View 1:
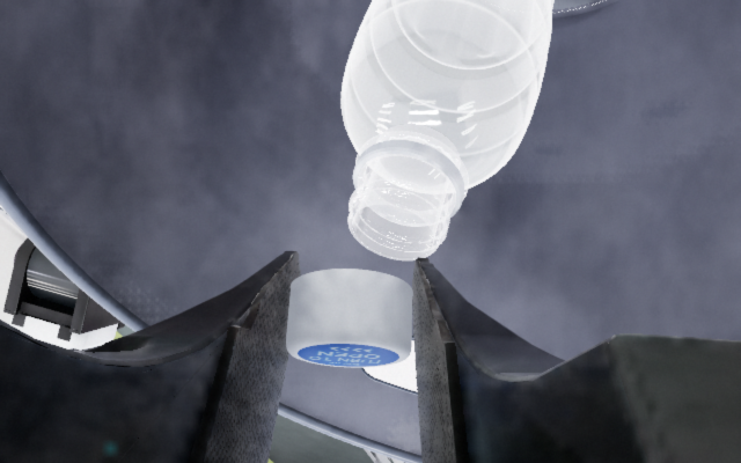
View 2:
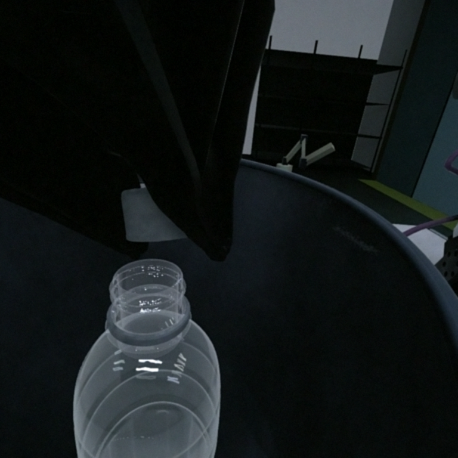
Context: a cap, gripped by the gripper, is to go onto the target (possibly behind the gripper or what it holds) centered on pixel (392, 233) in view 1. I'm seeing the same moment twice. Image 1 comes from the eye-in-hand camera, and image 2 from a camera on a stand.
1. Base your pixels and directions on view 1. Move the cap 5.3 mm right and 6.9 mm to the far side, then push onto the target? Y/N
No. That move goes the wrong way. Swing the cap's back end 15° left and 9° to the near side, pivoting on its leading end. Shift the cap 5.3 mm right and 6.9 mm to the near side. Then slide it straight on.
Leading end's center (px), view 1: [351, 291]
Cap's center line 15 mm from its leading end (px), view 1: [348, 350]
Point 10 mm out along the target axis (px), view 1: [382, 264]
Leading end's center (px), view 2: [172, 232]
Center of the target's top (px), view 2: [148, 275]
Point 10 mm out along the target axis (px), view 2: [147, 251]
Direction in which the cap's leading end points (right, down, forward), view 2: [0.09, 0.98, 0.15]
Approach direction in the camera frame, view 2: [-0.08, 0.91, 0.40]
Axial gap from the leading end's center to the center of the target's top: 16.3 mm
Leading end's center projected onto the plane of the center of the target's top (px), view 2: [172, 270]
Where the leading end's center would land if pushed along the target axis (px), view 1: [368, 241]
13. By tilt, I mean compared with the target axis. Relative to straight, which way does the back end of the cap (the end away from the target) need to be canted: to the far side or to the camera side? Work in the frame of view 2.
Camera side
